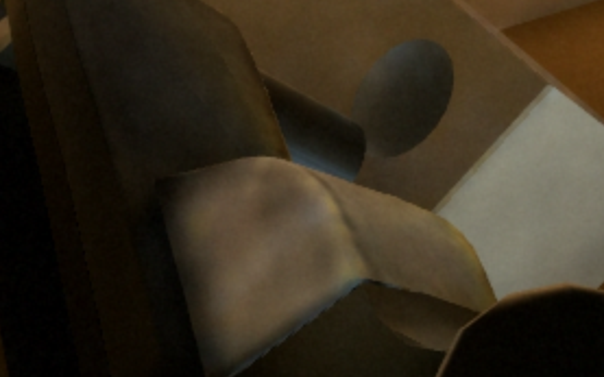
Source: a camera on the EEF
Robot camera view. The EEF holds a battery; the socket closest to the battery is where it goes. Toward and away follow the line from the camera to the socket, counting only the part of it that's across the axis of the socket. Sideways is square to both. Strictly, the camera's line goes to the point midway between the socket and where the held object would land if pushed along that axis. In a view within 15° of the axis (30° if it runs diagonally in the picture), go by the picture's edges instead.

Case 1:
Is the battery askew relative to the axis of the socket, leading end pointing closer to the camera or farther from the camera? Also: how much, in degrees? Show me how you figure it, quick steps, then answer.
Leading end at (331, 161)
10 mm back along its center line: (271, 131)
If it were straight, that would be at (268, 126)
The difference has a component of 3.9 px closer to the camera
At about 5.7 px/mm, that's 3.9 / 5.7 = 0.7 mm
Its rear end leans asin(0.7 / 10) = 4° that way, so its leading end points farther from the camera
Answer: 4 degrees farther

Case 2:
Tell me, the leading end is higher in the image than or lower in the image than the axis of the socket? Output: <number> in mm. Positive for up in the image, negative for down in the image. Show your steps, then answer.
Leading end at (331, 161), socket at (399, 97)
Gap along the axis ≈ 6.7 mm
Pushed straight in, it lands at (370, 182)
Its miss has a component of 88.0 px down in the image
Scale that way ≈ 8.57 px/mm
Offset = 88.0 / 8.57 = 10.3 mm
Answer: -10.3
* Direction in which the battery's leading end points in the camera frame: [0.71, 0.34, 0.62]
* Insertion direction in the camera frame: [0.73, 0.39, 0.56]
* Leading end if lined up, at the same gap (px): (363, 74)
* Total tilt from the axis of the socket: 4 degrees
